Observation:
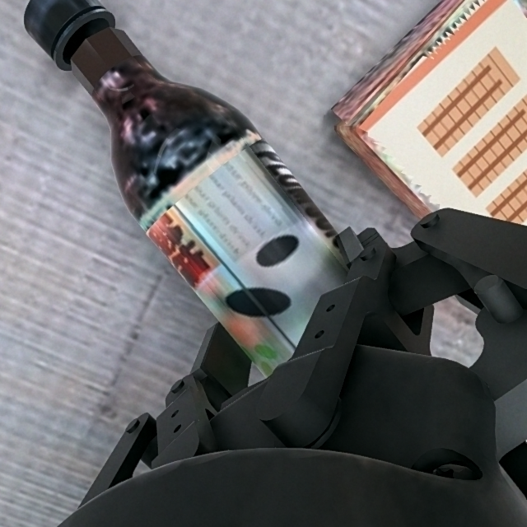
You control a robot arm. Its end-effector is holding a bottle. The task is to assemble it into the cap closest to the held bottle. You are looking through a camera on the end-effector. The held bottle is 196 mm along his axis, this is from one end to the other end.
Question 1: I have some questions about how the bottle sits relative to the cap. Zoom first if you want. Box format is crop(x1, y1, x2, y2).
crop(0, 0, 290, 290)
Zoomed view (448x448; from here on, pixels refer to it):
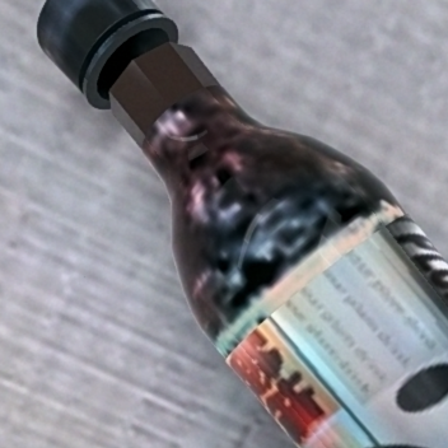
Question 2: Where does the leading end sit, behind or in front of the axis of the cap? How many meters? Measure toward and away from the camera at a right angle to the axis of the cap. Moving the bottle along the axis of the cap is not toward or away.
in front, 0.0144 m
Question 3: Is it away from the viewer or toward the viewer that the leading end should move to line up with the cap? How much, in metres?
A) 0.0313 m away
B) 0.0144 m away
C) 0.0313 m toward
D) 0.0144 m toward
B
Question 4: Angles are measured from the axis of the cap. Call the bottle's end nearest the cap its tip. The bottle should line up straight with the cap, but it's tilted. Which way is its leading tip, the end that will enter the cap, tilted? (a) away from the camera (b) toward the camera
a
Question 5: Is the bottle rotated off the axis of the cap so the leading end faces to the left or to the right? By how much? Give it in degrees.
right, 4°
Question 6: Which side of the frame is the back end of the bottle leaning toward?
Left
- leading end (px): [151, 79]
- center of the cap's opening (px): [133, 65]
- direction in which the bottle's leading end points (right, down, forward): [-0.62, -0.77, -0.15]
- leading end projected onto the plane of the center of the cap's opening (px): [116, 41]
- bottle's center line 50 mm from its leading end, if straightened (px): [293, 235]
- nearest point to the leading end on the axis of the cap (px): [165, 99]
